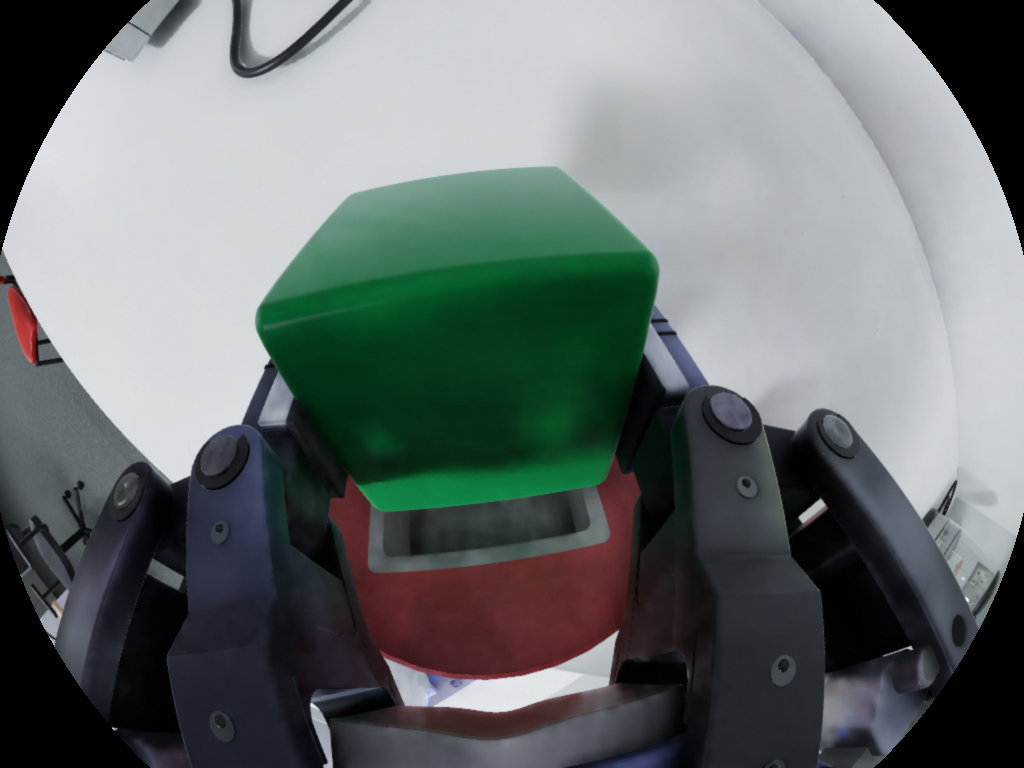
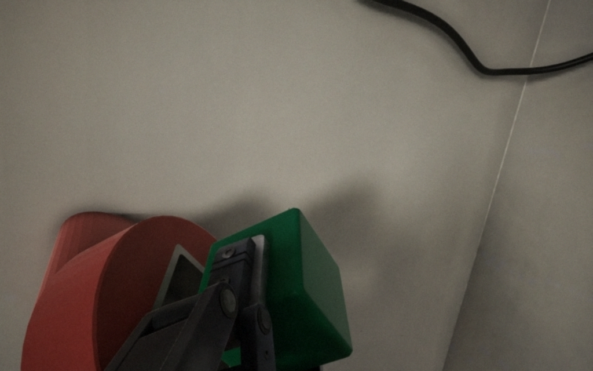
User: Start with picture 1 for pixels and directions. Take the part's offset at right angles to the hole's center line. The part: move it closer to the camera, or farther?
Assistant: Closer
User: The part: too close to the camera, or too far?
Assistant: Too far
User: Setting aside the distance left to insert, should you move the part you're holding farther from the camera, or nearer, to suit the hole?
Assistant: Nearer
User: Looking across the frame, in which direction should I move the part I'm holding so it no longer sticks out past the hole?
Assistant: To the left.
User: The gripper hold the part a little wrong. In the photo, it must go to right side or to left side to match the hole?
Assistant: Left side
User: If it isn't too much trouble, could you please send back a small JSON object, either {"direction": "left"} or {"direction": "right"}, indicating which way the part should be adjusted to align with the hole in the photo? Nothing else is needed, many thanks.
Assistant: {"direction": "left"}
